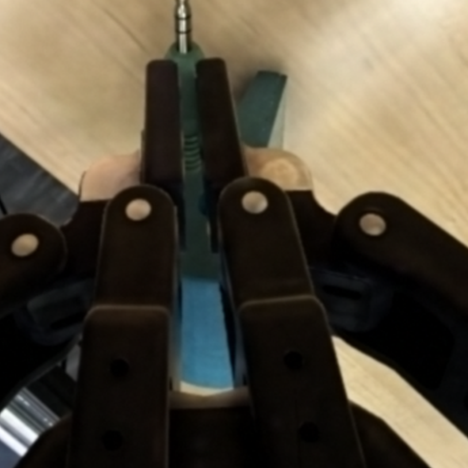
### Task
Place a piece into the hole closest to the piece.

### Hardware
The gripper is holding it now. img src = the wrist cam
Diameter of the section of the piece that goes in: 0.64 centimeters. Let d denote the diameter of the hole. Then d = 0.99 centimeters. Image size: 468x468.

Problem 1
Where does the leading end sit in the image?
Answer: x=189, y=165
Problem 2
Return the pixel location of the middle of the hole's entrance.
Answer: x=217, y=203
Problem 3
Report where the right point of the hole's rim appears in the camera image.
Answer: x=237, y=203
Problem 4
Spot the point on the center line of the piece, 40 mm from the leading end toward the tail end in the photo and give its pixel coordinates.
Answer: x=183, y=34
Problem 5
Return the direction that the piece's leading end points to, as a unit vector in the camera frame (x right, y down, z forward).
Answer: [0.05, 0.75, 0.66]
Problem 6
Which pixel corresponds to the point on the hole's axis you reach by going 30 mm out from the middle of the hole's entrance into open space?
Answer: x=216, y=106
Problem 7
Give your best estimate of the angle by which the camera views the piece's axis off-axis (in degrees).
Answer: 42.6 degrees
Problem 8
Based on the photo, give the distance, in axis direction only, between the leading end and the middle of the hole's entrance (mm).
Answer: 8.6 mm
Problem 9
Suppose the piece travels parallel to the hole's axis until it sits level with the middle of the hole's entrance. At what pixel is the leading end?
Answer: x=190, y=191
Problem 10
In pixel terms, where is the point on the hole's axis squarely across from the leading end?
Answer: x=216, y=178
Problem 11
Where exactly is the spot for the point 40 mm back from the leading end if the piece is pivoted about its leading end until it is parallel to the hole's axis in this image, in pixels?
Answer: x=185, y=24
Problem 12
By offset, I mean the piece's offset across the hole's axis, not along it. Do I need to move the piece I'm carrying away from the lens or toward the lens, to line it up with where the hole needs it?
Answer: I need to move it toward the lens.
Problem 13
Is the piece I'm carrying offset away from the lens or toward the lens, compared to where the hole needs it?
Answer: It's offset away from the lens.
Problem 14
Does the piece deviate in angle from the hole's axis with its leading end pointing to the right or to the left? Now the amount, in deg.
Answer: Right, 0.5 degrees
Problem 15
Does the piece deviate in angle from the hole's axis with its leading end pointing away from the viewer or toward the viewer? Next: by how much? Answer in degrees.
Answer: Away, 5.1 degrees
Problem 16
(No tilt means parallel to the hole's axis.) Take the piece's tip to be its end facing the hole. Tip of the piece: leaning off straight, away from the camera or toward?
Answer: Away
